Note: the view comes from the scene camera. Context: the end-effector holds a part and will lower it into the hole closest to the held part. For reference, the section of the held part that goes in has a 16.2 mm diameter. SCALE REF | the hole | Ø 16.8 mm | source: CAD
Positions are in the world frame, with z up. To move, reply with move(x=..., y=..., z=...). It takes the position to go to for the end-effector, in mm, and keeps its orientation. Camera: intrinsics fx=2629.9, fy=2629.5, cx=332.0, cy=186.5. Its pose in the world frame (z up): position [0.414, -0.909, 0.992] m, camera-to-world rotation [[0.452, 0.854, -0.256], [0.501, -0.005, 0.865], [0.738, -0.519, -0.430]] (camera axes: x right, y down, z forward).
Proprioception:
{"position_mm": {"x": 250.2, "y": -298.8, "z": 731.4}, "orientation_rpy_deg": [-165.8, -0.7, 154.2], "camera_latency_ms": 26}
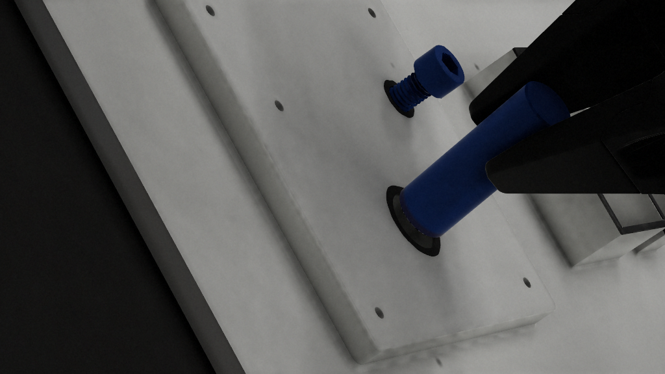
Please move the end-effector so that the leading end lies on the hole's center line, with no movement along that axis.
move(x=250.2, y=-296.5, z=731.4)
